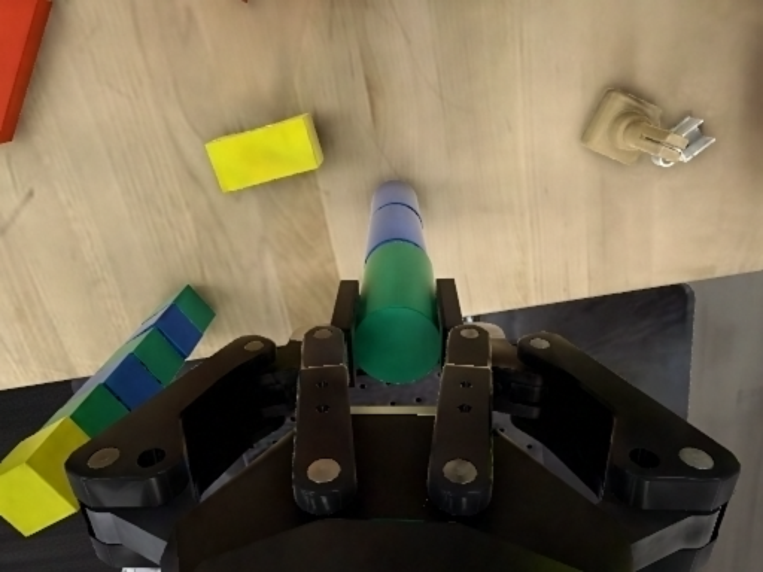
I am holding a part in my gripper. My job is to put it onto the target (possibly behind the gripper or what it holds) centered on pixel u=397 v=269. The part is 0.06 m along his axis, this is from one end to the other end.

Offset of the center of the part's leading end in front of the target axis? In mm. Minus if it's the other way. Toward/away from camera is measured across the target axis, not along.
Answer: 2.4
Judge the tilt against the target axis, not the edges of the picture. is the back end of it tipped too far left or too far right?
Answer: left
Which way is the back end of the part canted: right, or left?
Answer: It's canted left.
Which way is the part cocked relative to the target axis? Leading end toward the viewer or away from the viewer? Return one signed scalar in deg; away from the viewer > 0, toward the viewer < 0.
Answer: -2
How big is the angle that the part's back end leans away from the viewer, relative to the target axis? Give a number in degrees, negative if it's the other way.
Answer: 2
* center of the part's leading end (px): (398, 273)
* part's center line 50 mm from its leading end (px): (397, 331)
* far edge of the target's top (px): (398, 300)
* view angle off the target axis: 21 deg
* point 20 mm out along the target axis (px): (397, 287)
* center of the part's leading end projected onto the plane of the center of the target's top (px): (398, 264)
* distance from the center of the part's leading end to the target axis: 2.4 mm
